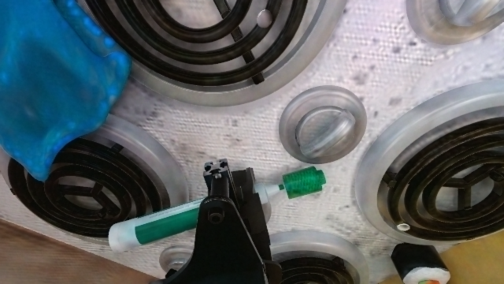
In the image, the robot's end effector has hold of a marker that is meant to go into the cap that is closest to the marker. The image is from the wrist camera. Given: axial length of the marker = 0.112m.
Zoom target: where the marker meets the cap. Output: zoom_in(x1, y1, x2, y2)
zoom_in(220, 130, 320, 230)
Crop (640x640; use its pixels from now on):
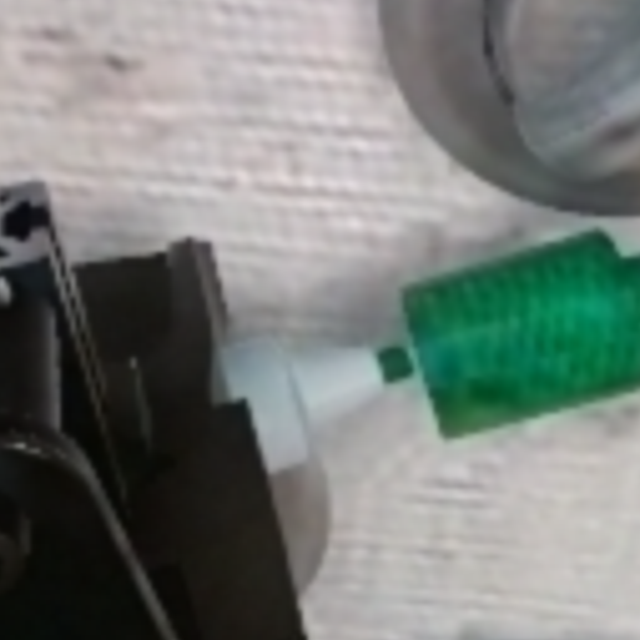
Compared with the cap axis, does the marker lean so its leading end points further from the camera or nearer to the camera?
further
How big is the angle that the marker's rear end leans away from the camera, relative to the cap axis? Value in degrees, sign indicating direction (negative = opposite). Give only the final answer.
-11
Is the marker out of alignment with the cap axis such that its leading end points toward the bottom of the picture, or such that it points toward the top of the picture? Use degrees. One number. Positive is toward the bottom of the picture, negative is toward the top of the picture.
-2
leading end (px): (408, 359)
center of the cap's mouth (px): (419, 363)
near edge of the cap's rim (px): (419, 363)
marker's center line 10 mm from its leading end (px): (320, 387)
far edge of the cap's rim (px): (419, 363)
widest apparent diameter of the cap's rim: 132 px
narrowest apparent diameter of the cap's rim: 1 px
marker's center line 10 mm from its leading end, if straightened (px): (319, 384)
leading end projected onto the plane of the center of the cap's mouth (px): (417, 357)
